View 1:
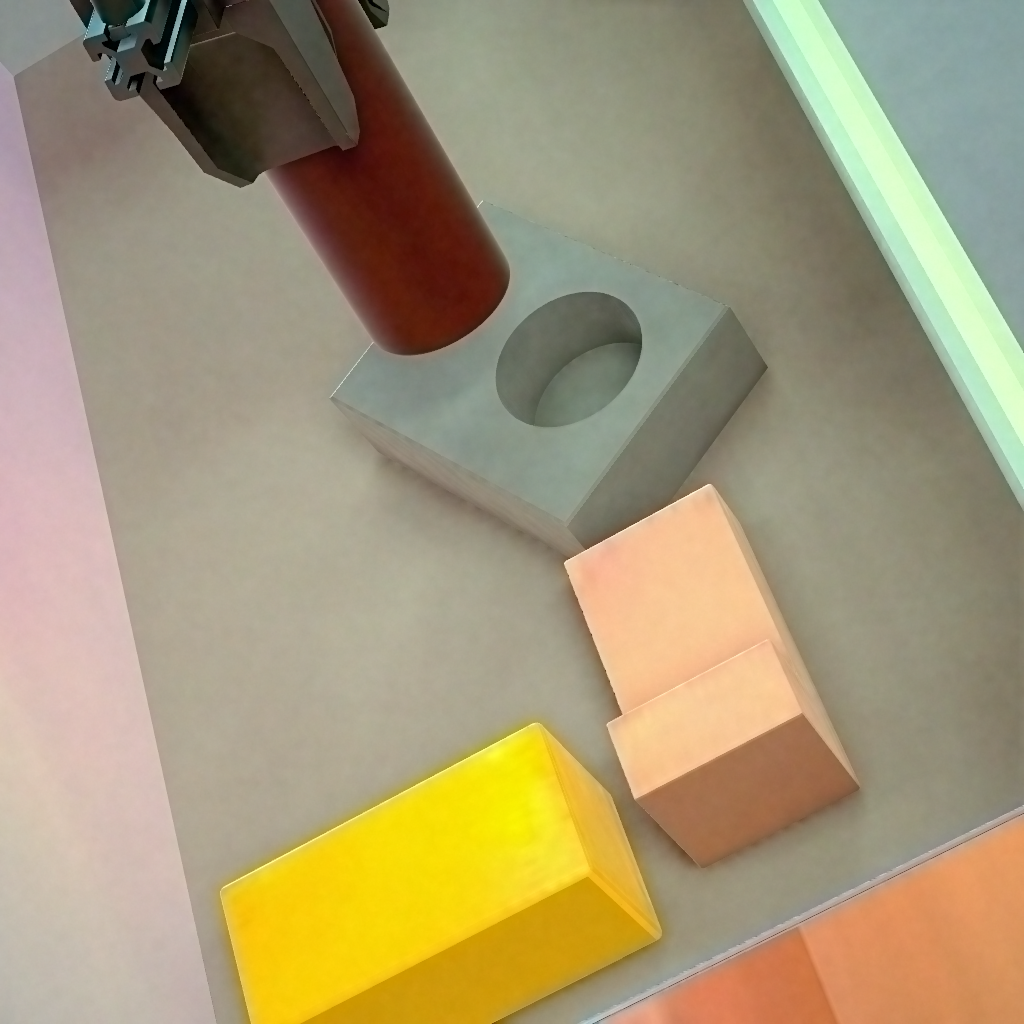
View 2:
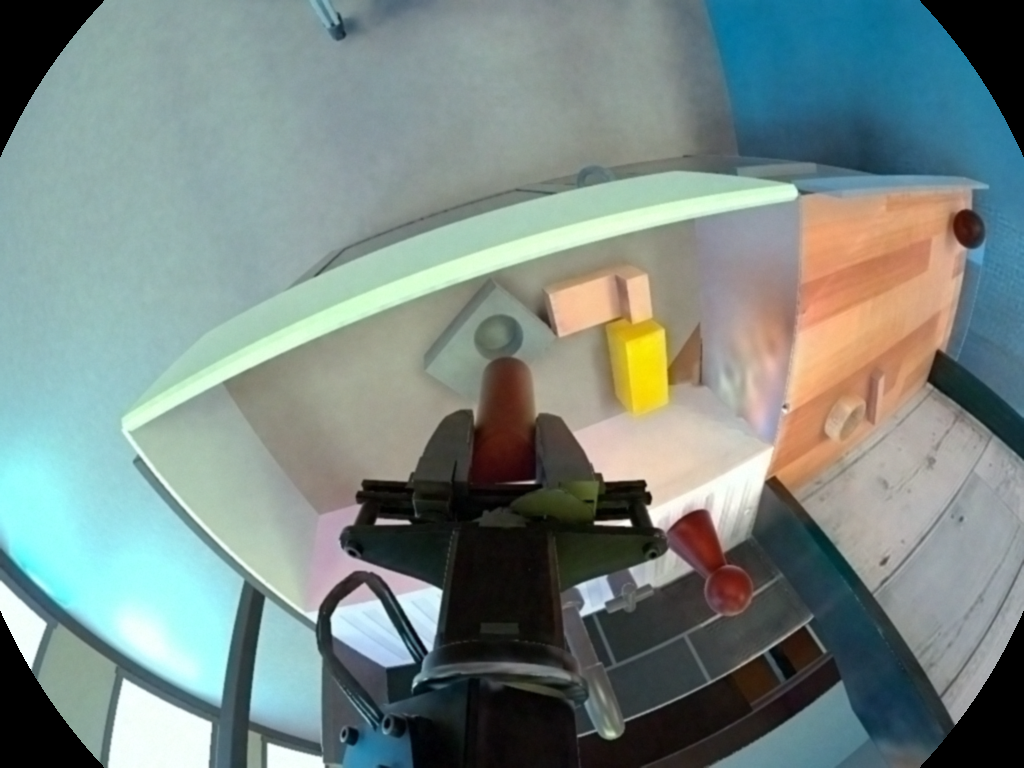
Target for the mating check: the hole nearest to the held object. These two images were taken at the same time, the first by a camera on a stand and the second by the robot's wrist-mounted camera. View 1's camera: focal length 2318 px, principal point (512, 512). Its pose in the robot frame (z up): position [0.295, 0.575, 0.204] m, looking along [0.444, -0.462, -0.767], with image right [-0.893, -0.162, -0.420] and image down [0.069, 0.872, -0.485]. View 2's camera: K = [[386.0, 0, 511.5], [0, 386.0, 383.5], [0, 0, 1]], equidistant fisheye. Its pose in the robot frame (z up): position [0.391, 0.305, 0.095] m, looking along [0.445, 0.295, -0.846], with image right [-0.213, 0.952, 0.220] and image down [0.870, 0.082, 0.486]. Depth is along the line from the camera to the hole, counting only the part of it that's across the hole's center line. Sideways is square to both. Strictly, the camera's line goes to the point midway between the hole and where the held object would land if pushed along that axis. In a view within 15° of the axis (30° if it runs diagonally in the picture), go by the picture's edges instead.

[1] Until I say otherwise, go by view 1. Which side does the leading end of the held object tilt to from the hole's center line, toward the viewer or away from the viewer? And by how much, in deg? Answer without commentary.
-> 11° toward

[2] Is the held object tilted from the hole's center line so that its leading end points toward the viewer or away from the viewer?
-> Toward

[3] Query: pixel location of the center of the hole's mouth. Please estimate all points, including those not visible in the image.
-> (568, 358)

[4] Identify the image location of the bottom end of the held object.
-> (440, 301)

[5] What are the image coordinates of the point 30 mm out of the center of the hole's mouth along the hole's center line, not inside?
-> (495, 262)

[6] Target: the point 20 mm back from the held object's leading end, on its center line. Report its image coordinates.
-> (387, 215)

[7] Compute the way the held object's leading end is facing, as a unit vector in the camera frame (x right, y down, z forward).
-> [0.42, 0.66, 0.63]

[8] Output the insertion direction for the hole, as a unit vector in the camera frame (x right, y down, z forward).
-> [0.42, 0.49, 0.77]

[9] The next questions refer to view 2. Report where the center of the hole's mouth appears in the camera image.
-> (498, 338)

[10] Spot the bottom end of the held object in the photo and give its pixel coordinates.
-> (507, 379)

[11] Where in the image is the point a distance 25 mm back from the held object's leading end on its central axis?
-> (506, 405)

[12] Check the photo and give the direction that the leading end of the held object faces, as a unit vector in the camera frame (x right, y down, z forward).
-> [0.00, -0.50, 0.87]

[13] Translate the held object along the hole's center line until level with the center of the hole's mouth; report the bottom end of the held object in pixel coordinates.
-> (498, 359)

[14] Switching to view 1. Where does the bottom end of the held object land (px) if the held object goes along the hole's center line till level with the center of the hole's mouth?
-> (500, 376)

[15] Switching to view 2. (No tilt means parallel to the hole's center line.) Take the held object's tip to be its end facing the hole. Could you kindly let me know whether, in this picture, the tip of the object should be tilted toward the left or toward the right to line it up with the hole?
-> The tip should be tilted toward the left.

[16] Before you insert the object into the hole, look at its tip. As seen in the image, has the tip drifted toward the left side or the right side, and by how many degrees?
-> The right side, 12 degrees
